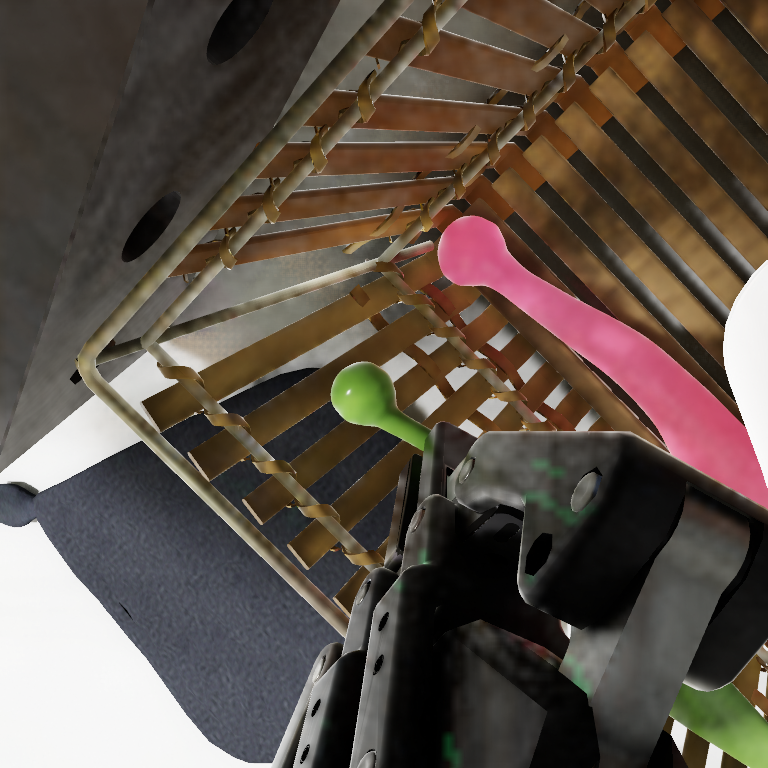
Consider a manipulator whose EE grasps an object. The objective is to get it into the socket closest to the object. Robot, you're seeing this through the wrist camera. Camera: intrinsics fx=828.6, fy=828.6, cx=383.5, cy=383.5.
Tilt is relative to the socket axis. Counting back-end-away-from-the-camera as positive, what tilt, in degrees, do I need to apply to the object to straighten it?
-3 degrees

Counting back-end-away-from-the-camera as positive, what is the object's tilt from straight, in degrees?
3 degrees

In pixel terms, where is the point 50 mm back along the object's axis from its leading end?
(490, 510)

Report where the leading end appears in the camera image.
(339, 372)

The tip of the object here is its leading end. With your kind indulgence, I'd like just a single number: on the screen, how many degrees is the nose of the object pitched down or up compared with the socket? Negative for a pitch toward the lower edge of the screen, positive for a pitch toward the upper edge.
+2°

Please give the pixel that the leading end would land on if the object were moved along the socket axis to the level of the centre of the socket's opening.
(164, 221)

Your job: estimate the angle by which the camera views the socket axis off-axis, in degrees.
74°

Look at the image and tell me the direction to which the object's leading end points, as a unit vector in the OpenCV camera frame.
[-0.73, -0.67, -0.09]

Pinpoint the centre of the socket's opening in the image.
(151, 227)

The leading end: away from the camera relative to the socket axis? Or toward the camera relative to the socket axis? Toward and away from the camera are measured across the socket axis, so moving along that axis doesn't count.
away

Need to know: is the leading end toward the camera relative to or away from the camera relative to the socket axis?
away
